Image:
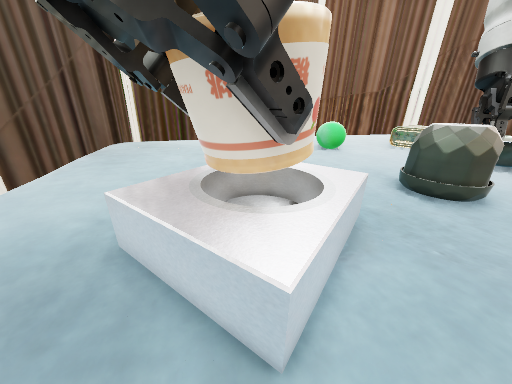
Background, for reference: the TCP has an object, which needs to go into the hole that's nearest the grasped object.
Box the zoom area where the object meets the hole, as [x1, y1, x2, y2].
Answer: [120, 40, 340, 260]
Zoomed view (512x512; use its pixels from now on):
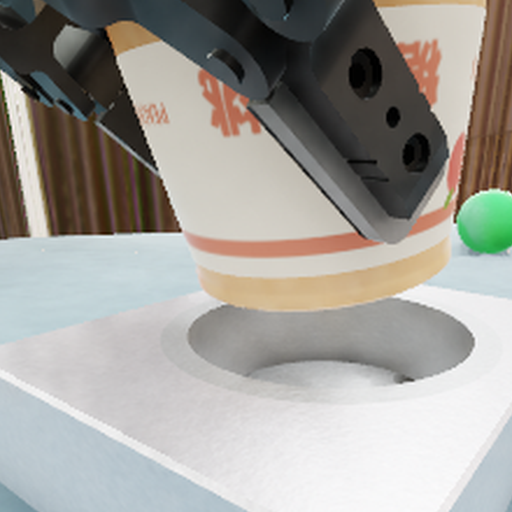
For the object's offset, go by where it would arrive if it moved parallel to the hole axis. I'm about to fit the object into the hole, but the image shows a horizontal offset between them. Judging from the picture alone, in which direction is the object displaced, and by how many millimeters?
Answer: Left, 2.7 mm.
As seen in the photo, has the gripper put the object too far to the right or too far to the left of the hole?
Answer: It has put it too far to the left.
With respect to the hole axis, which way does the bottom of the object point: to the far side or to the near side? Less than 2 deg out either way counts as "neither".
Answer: Far side
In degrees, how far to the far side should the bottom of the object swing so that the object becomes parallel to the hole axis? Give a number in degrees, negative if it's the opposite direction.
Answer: -7
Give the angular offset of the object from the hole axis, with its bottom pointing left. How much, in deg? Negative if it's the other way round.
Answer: -7
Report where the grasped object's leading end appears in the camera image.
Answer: (323, 261)
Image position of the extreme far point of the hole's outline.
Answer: (330, 290)
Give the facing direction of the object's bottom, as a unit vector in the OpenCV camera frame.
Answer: [0.11, 0.87, 0.48]
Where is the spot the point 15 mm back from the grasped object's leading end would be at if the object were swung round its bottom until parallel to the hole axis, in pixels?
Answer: (324, 209)
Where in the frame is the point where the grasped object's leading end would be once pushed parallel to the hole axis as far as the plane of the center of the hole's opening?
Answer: (321, 320)
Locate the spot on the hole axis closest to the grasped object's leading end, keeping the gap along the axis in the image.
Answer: (332, 264)
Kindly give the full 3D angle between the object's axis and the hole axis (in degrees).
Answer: 10
